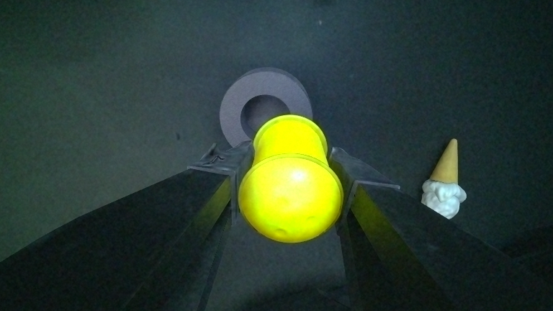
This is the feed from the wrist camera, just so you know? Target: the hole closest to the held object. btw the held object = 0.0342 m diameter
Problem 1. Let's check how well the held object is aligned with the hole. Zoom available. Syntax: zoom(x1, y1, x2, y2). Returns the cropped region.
zoom(120, 0, 360, 240)
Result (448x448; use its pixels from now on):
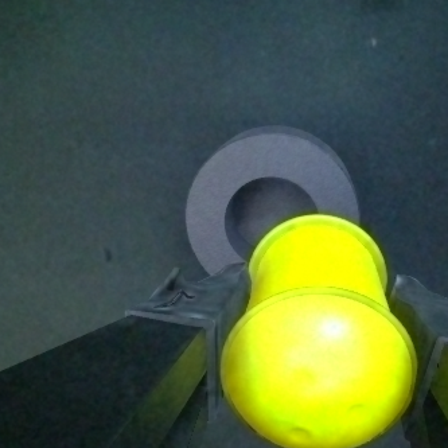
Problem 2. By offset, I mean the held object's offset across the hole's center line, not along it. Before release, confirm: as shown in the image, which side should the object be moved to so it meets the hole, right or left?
Left
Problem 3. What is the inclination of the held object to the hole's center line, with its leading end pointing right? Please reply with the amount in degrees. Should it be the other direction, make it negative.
0
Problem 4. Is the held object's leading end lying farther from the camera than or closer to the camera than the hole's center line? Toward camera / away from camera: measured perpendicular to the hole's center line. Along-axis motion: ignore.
Closer
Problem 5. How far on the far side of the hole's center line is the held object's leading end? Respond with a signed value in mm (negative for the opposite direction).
-8.0
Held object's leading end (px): (316, 281)
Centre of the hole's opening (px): (272, 225)
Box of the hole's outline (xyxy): [224, 177, 319, 269]
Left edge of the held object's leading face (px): (247, 272)
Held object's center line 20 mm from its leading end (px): (317, 319)
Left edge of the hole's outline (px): (224, 219)
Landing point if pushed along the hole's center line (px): (314, 209)
